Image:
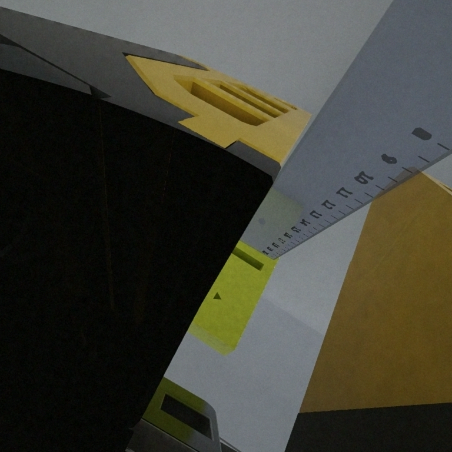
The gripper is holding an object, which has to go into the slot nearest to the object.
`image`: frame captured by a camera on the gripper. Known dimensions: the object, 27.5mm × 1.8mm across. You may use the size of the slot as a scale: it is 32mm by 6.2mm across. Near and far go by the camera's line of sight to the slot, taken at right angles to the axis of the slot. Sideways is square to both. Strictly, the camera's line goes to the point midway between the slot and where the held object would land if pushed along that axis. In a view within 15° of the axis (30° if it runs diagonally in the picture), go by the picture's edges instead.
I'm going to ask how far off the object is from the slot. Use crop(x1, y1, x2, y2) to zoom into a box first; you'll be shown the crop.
crop(160, 90, 390, 320)
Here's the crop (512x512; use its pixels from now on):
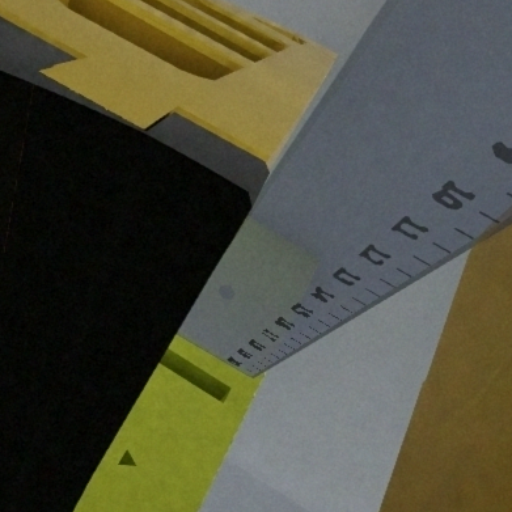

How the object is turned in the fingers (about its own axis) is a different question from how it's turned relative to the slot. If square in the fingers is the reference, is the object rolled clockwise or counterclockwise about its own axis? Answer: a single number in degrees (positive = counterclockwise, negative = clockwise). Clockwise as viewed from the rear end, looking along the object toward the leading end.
-0.7

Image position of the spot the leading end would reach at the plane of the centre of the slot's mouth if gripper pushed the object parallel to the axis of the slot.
[194, 375]

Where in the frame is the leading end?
[211, 351]

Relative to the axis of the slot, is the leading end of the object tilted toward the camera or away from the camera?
away

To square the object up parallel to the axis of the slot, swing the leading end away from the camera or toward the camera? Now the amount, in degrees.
toward, 16.9°

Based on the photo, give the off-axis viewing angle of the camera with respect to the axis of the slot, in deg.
32.4°

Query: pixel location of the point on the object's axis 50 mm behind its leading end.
[268, 298]

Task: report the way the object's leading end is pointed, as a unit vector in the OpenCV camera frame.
[-0.13, 0.29, 0.95]

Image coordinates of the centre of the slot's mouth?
[182, 367]

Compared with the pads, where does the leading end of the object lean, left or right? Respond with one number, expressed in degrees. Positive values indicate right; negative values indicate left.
+0.1

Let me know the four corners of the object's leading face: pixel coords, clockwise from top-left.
[171, 324], [255, 373], [253, 379], [168, 329]

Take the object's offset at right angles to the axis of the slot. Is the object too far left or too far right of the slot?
right

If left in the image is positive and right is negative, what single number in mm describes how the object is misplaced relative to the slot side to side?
-4.3 mm

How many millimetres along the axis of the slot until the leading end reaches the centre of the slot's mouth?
15.6 mm

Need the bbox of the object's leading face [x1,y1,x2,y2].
[168, 324, 255, 379]

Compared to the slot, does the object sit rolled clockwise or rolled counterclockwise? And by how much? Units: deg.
counterclockwise, 2.7°

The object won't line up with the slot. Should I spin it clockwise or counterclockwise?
Spin it 2.7° clockwise.

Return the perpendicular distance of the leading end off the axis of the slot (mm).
4.3 mm
